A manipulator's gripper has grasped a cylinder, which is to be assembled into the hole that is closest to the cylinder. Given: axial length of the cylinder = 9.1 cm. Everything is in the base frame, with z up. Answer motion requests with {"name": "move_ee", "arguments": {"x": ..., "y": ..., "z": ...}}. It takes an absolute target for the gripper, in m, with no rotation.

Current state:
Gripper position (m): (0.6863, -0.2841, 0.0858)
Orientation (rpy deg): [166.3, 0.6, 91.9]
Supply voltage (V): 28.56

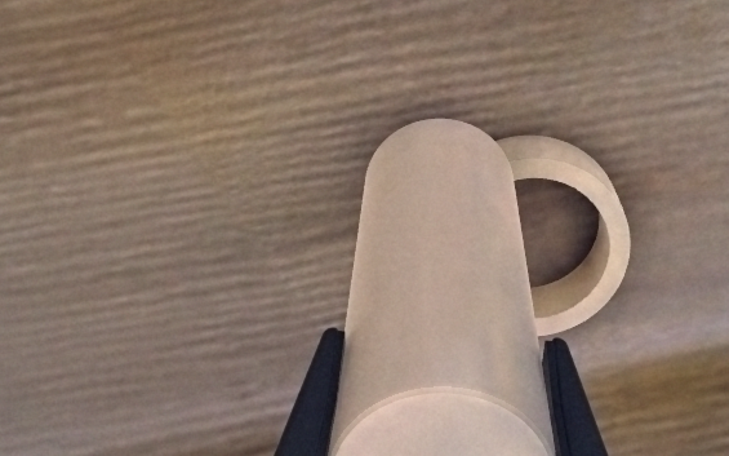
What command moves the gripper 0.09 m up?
{"name": "move_ee", "arguments": {"x": 0.6863, "y": -0.2841, "z": 0.1758}}
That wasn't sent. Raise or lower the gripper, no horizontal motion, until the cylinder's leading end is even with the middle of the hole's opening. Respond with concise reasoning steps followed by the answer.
Now at (0.6863, -0.2841, 0.0858)
Move by (0.0000, 0.0000, -0.0033)
x: 0.6863 + 0.0000 = 0.6863
y: -0.2841 + 0.0000 = -0.2841
z: 0.0858 - 0.0033 = 0.0825
=> {"name": "move_ee", "arguments": {"x": 0.6863, "y": -0.2841, "z": 0.0825}}
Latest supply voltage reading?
28.56 V
